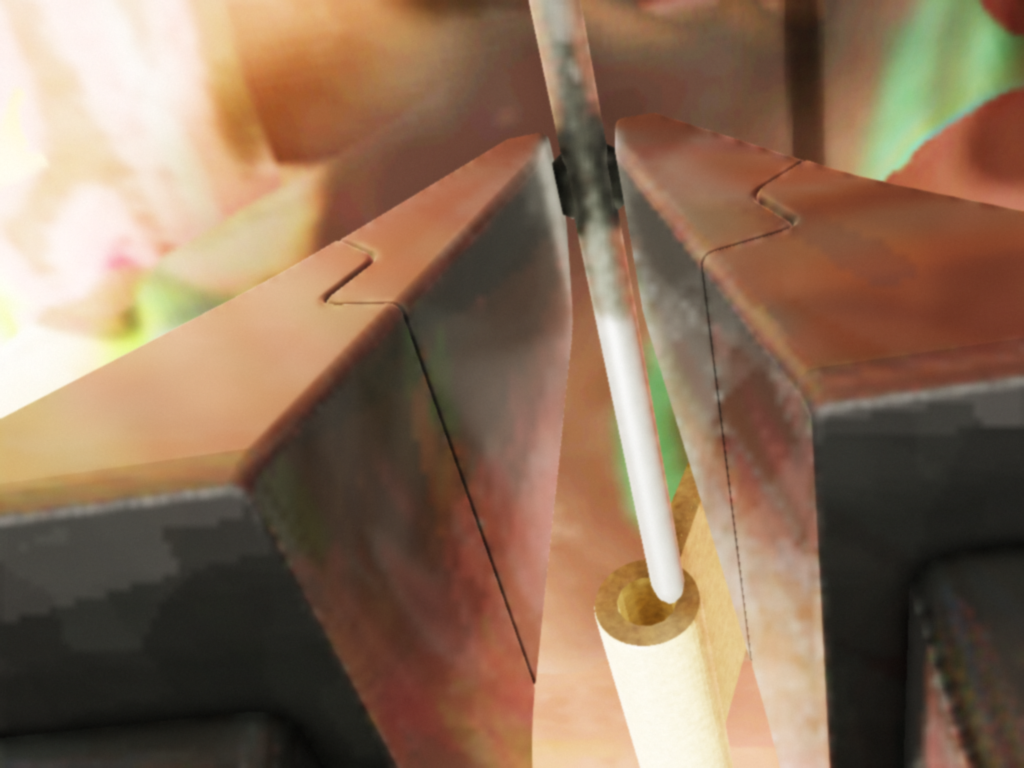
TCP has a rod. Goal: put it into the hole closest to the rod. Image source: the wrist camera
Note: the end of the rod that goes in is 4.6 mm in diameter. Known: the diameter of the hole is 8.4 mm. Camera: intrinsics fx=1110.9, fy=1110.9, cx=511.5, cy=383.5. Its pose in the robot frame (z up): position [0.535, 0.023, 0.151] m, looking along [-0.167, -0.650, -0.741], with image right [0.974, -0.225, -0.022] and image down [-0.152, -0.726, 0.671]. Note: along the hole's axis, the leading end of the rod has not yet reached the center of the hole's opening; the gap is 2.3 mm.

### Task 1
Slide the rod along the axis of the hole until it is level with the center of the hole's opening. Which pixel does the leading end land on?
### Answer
(673, 608)
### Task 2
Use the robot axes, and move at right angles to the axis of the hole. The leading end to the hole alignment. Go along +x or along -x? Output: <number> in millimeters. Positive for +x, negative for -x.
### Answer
-3.6
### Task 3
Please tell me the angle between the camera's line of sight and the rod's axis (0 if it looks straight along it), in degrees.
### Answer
38
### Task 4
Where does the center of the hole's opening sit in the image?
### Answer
(646, 601)
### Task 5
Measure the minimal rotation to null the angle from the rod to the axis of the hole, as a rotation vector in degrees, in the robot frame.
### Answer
[1, 0, 1]
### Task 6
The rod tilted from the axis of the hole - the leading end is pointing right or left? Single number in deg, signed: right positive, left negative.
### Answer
-1
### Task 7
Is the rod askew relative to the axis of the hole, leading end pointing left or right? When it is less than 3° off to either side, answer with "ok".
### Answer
ok
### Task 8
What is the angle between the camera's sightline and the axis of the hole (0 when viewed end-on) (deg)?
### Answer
37
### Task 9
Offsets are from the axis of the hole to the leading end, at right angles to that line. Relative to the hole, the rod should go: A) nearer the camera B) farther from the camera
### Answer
B
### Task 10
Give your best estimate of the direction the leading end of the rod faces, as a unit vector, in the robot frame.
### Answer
[-0.01, -1.00, 0.02]
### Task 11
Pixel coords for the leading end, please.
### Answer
(671, 598)
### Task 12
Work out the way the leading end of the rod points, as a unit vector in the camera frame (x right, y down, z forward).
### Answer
[0.21, 0.74, 0.64]
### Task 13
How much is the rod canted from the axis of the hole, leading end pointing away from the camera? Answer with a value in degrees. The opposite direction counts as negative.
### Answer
-1
